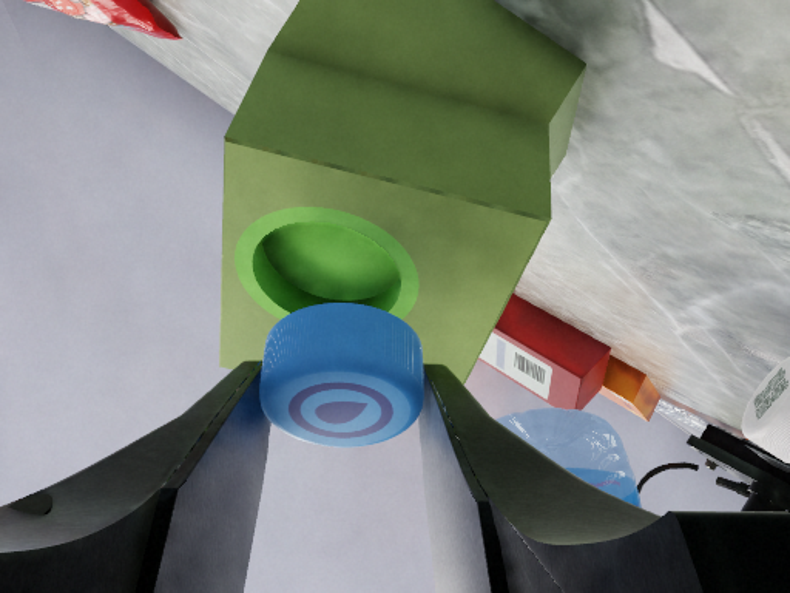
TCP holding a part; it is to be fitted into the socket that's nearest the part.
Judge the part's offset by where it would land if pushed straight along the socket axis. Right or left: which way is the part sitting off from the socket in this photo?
right

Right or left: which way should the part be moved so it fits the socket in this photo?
left

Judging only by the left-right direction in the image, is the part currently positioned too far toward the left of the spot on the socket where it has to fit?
No

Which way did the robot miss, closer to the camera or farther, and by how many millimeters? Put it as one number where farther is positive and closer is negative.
+0.8 mm

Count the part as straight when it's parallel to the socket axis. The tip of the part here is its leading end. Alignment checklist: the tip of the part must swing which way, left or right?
right
